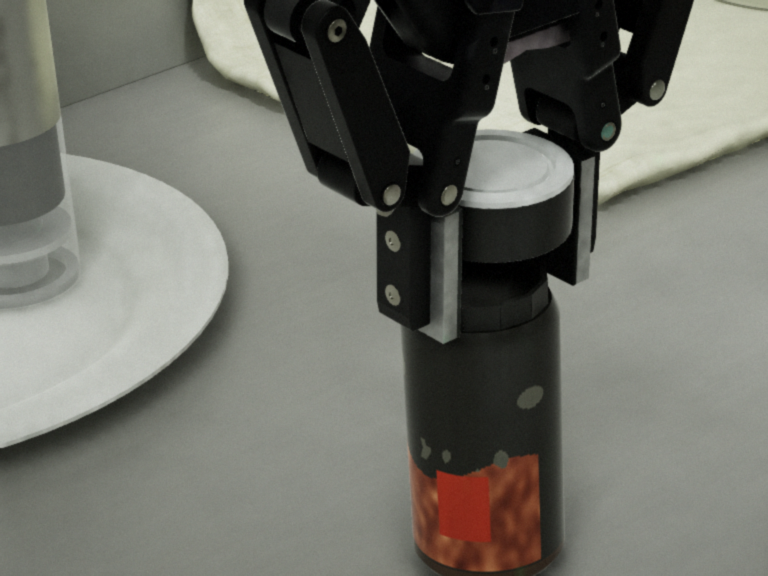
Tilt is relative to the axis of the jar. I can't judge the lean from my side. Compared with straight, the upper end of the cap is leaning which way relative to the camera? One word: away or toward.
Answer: toward

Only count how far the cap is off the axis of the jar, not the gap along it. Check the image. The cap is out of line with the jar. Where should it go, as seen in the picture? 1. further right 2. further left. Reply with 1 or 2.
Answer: 2

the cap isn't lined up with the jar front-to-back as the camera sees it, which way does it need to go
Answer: forward, toward the camera

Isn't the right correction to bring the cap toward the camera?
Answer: Yes

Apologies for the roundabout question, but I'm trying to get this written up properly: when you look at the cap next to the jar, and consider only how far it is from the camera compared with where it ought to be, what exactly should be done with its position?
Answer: Move it closer to the camera

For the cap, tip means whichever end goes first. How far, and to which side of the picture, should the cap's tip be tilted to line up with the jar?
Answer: 2.9° to the right
